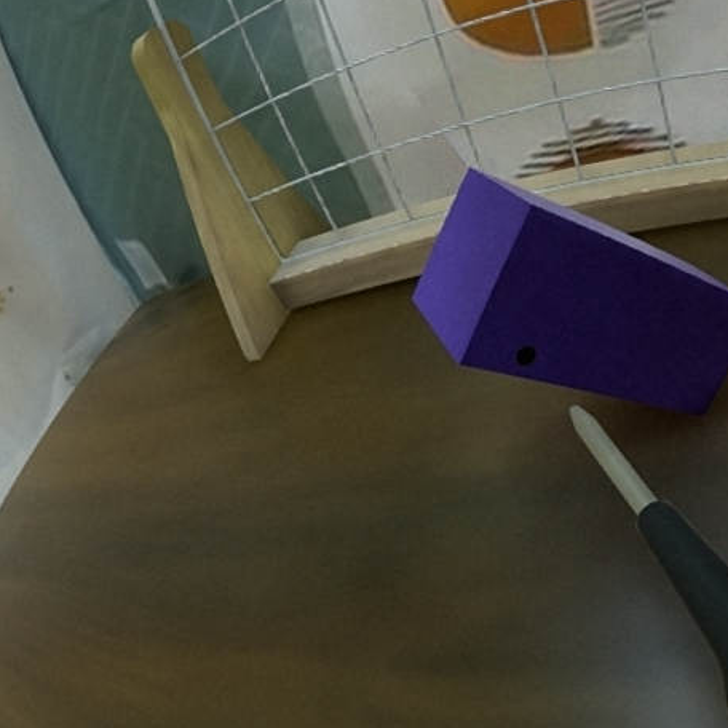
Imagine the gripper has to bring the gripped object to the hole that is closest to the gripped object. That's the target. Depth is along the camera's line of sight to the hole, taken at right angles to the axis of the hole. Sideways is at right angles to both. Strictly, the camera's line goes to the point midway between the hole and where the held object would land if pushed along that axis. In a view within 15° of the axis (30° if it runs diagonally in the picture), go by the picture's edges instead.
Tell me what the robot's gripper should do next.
Swing the gripped object's tail end 4° right, pivoting on its leading end. Move the gripped object 2.2 mm away from the camera. Then slide it straight in.

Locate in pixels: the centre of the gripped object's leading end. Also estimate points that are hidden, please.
(574, 409)

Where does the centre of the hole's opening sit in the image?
(526, 356)

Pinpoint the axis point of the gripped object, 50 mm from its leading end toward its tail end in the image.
(697, 573)

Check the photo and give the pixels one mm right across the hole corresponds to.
3.9

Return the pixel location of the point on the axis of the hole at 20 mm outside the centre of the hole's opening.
(562, 395)

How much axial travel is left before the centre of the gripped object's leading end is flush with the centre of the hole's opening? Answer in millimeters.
28.4 mm

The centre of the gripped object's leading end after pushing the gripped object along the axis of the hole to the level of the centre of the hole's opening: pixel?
(520, 351)

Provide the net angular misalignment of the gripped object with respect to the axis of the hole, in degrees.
5°
